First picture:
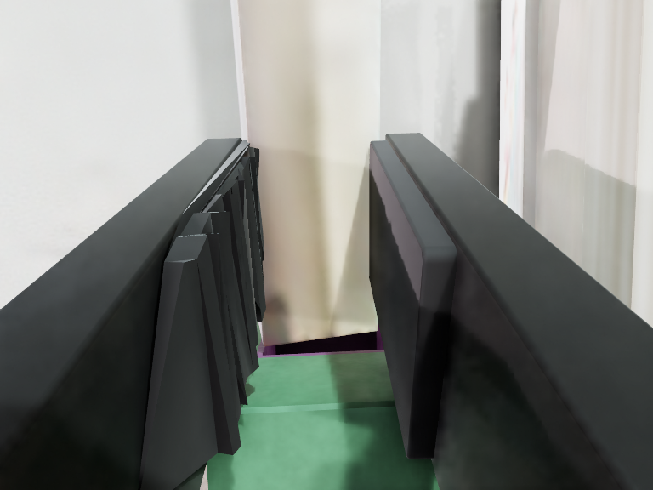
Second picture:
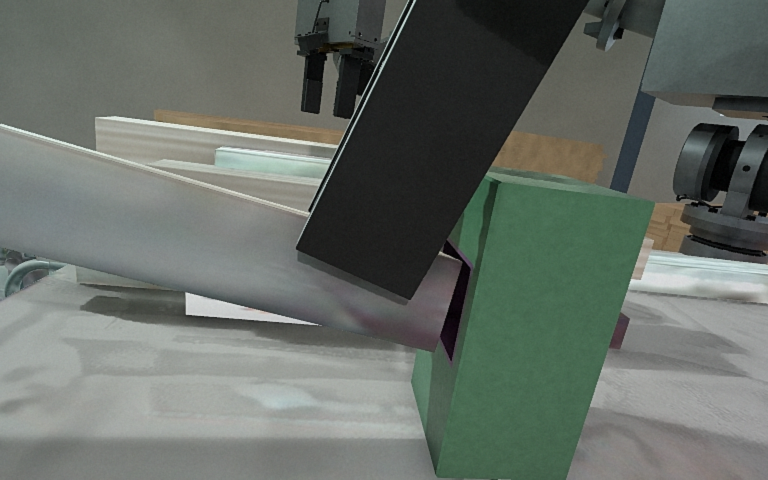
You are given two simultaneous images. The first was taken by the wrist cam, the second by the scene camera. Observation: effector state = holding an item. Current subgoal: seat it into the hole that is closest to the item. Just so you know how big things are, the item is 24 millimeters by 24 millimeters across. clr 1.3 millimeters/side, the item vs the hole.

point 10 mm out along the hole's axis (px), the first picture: (324, 289)

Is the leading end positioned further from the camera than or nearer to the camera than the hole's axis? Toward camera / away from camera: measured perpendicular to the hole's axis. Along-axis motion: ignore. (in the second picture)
nearer

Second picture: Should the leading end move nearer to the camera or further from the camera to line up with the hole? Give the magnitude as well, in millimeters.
3.4 mm further
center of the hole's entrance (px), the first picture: (326, 332)
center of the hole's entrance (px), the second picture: (448, 295)
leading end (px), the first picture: (311, 314)

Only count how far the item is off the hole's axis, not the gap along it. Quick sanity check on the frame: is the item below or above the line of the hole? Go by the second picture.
Below

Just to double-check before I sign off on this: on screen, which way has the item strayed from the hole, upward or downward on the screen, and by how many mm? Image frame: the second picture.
Downward, 0.7 mm

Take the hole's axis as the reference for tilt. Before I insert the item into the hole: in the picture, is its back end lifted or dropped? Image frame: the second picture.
Lifted

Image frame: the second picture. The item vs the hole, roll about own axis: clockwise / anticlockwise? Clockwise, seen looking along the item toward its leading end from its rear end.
anticlockwise

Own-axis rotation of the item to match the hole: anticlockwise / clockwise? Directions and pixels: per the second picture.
clockwise

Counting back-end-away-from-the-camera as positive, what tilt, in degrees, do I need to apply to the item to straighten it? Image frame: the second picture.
4 degrees
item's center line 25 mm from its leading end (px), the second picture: (349, 273)

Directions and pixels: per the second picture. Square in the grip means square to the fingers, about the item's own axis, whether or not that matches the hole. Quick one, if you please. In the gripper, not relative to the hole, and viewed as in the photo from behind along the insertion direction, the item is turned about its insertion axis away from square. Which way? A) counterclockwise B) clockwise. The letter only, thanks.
A
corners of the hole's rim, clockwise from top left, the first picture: (274, 318), (375, 314), (394, 349), (261, 355)
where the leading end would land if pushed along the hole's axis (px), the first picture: (311, 333)
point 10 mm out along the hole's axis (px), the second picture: (413, 292)
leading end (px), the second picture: (435, 296)
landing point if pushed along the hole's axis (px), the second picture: (451, 298)
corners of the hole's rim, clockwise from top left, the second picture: (445, 237), (471, 268), (451, 362), (430, 315)

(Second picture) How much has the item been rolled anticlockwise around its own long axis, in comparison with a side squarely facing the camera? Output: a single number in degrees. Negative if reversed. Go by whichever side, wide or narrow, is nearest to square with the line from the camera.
-9
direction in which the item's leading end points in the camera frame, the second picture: [0.95, 0.27, 0.18]

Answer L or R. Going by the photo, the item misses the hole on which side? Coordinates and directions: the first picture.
L

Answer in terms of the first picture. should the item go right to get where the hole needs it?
yes
